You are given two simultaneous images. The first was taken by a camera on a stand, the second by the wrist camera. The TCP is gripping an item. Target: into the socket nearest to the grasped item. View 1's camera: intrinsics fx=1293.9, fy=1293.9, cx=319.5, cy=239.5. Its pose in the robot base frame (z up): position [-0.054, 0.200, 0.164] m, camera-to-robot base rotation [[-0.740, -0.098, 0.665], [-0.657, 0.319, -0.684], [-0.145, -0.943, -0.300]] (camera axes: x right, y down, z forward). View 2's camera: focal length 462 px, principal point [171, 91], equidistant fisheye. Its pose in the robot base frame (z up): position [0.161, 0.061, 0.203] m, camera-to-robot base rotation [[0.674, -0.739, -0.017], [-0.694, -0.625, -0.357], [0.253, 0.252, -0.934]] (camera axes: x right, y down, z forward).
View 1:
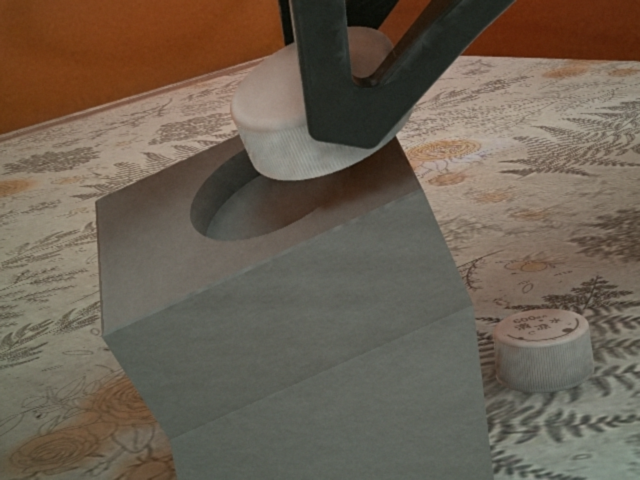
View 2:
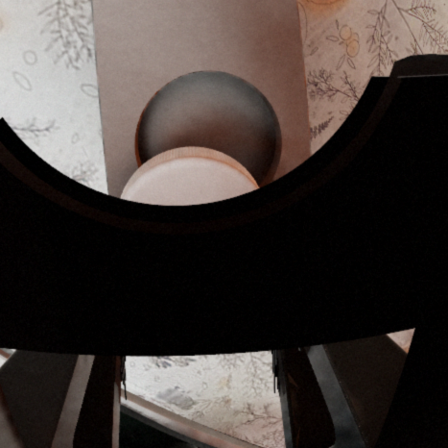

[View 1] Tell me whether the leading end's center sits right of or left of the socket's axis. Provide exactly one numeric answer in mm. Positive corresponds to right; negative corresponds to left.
17.9
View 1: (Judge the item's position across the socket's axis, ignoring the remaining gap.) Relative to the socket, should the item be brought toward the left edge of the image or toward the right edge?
It should be brought toward the left edge.
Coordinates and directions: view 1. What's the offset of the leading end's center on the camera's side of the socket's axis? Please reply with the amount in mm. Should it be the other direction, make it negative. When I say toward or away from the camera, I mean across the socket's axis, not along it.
7.7
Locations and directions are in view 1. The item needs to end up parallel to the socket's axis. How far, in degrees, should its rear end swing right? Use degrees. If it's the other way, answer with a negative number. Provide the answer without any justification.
-0.4
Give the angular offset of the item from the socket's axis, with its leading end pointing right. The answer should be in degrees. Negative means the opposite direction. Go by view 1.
-0.4
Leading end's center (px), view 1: [332, 125]
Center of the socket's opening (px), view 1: [271, 181]
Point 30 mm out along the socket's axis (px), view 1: [217, 75]
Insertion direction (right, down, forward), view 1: [0.38, 0.75, 0.53]
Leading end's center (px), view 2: [191, 219]
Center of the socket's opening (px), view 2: [208, 145]
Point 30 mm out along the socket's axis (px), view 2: [216, 160]
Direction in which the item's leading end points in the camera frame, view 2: [0.02, -0.01, 1.00]
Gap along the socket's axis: 10.1 mm
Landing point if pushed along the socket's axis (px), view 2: [191, 210]
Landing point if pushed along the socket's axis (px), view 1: [349, 161]
